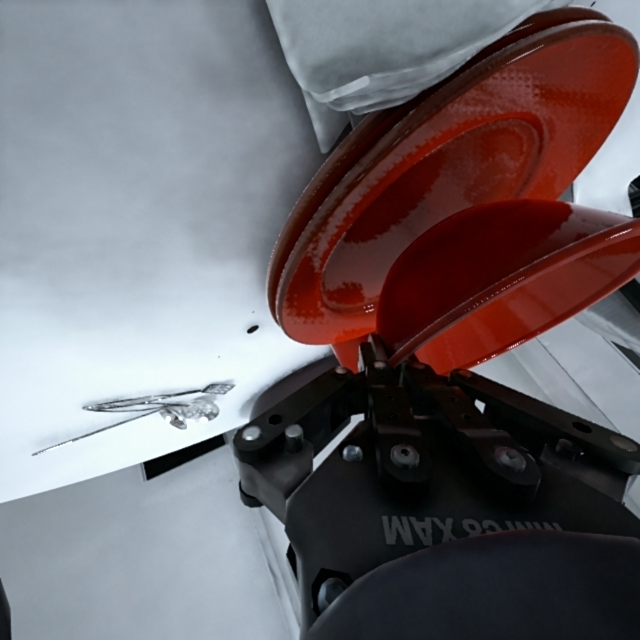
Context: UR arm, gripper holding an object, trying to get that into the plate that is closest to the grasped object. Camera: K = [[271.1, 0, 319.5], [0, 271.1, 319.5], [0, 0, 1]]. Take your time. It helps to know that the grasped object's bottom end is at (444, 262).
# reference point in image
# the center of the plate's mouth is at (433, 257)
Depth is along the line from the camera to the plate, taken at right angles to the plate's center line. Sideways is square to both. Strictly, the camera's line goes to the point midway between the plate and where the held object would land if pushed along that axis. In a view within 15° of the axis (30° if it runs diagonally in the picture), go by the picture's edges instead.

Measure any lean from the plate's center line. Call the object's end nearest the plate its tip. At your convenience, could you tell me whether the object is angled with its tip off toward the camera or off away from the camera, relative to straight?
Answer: Away
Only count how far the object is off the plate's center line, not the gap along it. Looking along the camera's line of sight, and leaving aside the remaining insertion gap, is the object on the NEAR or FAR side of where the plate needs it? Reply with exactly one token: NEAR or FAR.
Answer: NEAR
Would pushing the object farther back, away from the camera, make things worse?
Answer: No
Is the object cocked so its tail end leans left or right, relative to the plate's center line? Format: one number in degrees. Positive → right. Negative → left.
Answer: -1
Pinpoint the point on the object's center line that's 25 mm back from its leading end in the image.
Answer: (465, 289)
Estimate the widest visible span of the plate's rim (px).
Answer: 417 px
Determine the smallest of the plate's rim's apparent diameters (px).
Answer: 139 px
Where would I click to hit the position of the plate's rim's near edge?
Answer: (369, 182)
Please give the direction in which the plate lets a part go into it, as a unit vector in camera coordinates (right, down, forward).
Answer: [-0.44, -0.82, 0.37]
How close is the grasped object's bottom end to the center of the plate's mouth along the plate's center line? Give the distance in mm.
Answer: 14.8 mm
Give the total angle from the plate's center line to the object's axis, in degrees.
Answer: 9 degrees
